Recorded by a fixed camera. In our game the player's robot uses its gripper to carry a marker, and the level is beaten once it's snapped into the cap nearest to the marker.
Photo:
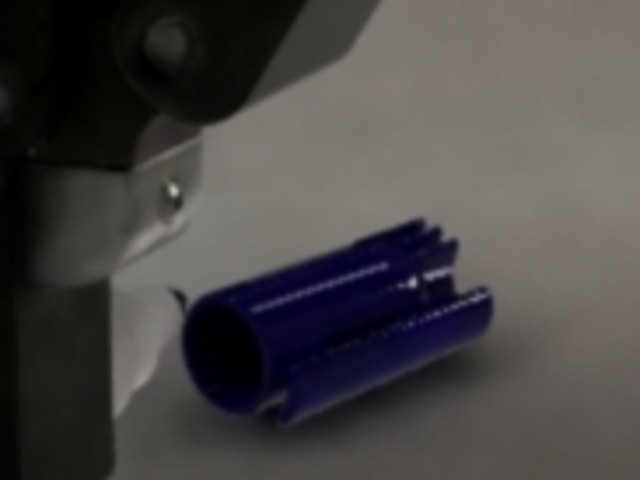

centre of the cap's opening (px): (224, 355)
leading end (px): (181, 299)
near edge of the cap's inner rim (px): (259, 343)
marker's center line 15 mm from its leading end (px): (126, 330)
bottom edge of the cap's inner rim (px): (242, 406)
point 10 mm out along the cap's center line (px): (165, 377)
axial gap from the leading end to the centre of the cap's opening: 6.1 mm
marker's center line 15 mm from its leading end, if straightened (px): (88, 331)
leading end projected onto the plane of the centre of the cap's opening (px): (217, 286)
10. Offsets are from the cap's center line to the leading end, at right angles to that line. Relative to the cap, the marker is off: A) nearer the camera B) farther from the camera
A
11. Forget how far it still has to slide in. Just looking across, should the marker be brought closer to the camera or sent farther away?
farther away
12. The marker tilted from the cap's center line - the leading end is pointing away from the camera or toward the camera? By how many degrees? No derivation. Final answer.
away, 21°
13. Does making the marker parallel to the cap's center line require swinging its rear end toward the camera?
no
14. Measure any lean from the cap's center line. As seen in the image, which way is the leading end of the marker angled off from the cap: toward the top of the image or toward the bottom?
top
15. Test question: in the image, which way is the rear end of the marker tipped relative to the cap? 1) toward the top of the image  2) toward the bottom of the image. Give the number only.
2
